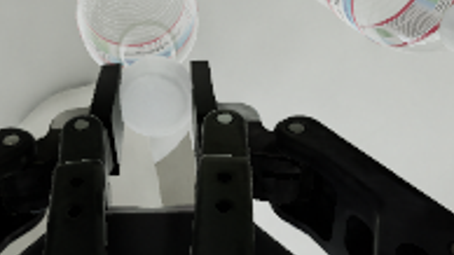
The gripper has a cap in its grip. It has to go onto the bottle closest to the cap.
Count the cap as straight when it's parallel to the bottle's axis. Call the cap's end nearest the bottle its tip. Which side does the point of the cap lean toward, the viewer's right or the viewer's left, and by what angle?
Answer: The viewer's right, 8°
